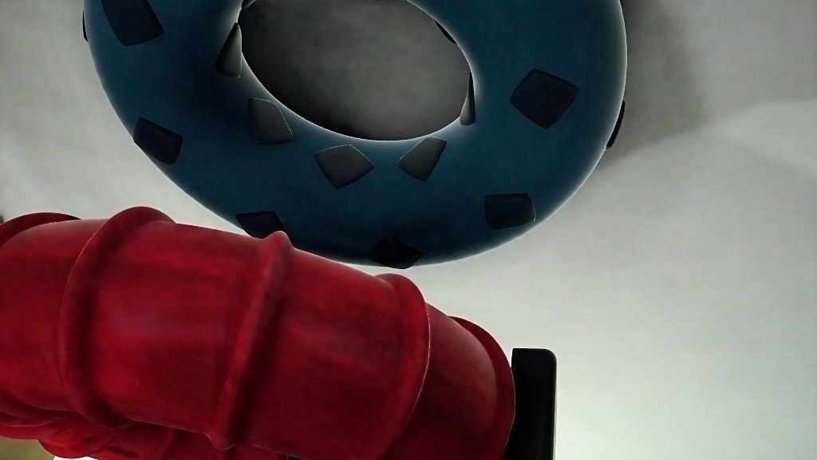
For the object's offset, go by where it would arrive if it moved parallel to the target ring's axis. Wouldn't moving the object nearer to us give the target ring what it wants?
Yes

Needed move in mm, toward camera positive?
25.5 mm

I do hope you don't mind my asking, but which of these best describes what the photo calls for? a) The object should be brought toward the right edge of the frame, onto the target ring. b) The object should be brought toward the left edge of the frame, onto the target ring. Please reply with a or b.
a

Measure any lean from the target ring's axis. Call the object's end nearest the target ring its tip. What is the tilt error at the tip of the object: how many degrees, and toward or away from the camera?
14° toward the camera
